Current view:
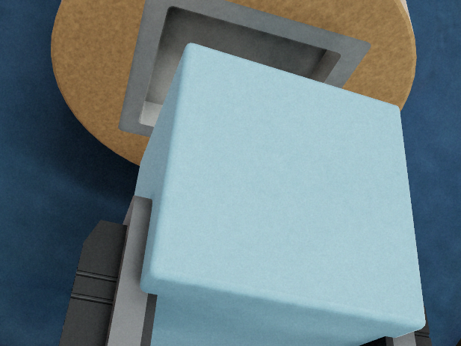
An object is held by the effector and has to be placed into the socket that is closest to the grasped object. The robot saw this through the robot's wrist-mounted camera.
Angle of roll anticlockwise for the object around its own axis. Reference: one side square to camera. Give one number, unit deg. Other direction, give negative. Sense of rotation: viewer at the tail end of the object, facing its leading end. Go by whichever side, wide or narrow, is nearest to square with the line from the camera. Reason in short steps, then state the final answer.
Across its leading end, its midline runs from (160, 109) to (344, 159)
Square to the camera, that would run from (158, 130) to (356, 141)
So it's rolled about 20° clockwise
Answer: -20
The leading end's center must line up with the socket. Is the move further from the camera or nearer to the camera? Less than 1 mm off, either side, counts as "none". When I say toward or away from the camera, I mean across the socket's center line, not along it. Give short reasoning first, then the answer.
Leading end at (256, 135), socket at (230, 91)
Gap along the axis ≈ 31.4 mm
Pushed straight in, it lands at (257, 50)
Its miss has a component of 41.4 px nearer to the camera
Scale that way ≈ 2.45 px/mm
Offset = 41.4 / 2.45 = 16.9 mm
Answer: further
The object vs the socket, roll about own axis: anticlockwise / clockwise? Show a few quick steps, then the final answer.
Across its leading end, its midline runs from (160, 109) to (344, 159)
Matched to the socket, that would run from (159, 112) to (345, 157)
So it's rolled about 2° clockwise
Answer: clockwise
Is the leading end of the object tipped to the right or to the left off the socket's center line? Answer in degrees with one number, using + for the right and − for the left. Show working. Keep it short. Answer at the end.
Leading end at (256, 135)
30 mm back along its center line: (249, 245)
If it were straight, that would be at (254, 242)
The difference has a component of 4.3 px to the left
At about 4.53 px/mm, that's 4.3 / 4.53 = 0.9 mm
Its tail end leans asin(0.9 / 30) = 2° that way, so its leading end points to the right
Answer: +2
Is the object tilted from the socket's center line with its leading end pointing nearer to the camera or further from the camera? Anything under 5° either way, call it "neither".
neither
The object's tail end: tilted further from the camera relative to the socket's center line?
yes
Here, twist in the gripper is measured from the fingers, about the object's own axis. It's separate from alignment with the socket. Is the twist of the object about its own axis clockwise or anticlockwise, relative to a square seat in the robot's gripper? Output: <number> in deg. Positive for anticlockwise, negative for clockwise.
0
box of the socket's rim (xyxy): [137, 4, 342, 154]
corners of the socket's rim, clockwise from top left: (168, 4), (342, 54), (275, 154), (137, 123)
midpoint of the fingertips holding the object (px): (255, 264)
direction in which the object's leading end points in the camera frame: [0.08, -0.86, 0.51]
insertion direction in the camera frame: [0.05, -0.82, 0.56]
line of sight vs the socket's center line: 46°
